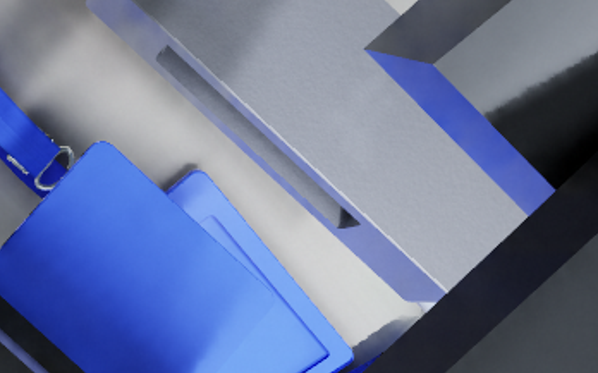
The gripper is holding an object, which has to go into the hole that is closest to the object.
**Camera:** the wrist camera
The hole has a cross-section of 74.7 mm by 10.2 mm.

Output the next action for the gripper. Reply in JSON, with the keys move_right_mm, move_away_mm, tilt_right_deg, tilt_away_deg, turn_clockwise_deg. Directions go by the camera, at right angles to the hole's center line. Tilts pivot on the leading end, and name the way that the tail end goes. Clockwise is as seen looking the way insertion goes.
{"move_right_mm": -0.6, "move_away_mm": 1.6, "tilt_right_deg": 0, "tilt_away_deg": 0, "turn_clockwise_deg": -1}
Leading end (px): (189, 218)
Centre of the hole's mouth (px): (255, 140)
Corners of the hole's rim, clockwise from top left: (166, 43), (362, 225), (338, 229), (154, 58)
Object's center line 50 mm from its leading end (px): (73, 350)
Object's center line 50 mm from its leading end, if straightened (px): (72, 350)
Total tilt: 0°
